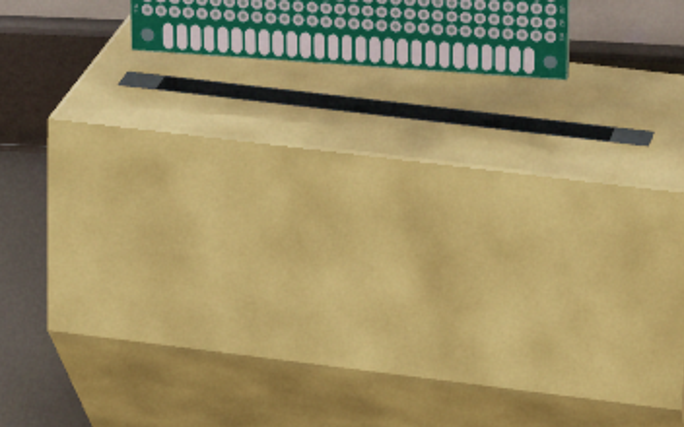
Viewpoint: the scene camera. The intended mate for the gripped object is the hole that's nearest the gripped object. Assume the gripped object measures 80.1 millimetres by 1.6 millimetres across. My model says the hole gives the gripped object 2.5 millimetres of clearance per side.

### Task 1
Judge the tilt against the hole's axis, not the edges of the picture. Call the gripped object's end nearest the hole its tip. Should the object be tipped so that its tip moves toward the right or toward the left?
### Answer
Its tip should move toward the left.
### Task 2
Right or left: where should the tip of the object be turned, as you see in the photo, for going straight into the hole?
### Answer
left
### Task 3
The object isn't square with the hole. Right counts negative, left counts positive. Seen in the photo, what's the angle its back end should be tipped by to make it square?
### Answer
-2°
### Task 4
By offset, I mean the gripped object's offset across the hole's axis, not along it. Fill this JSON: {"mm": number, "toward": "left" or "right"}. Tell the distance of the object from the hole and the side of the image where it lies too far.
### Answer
{"mm": 6.8, "toward": "left"}
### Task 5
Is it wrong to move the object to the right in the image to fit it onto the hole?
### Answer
No
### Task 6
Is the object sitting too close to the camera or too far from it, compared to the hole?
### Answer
Too close
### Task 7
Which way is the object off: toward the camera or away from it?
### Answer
Toward the camera, 13.1 mm.
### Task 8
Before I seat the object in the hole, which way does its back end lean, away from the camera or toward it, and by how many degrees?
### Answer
Away from the camera, by 2 degrees.
